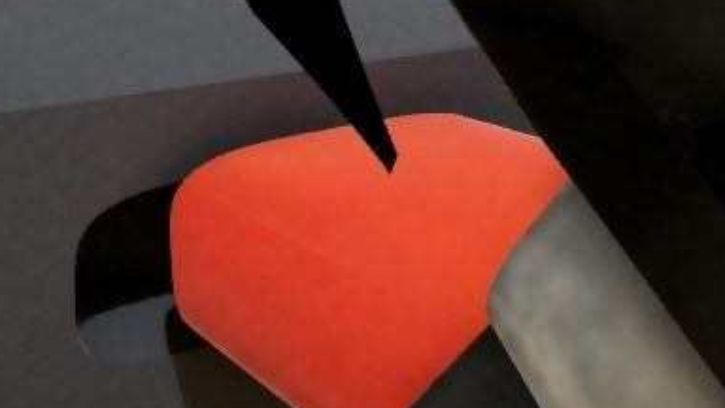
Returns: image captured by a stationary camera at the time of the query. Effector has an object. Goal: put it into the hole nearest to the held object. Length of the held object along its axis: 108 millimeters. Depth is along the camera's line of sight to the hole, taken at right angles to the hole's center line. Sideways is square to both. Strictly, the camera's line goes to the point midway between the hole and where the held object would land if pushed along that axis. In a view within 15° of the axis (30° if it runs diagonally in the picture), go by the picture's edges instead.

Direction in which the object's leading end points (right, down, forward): [-0.54, -0.24, 0.80]
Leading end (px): (339, 217)
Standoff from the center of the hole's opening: 5 mm
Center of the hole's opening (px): (258, 253)
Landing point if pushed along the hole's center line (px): (317, 198)

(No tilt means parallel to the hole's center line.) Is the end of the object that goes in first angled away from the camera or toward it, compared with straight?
away
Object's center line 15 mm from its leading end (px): (422, 256)

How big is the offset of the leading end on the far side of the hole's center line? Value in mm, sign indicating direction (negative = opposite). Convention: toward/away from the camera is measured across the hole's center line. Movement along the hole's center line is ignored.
1

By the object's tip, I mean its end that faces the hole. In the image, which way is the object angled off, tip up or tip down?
Tip down

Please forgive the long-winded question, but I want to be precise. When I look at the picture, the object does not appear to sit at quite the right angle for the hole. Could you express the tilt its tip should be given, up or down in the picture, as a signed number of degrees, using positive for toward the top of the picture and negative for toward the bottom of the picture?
+9°
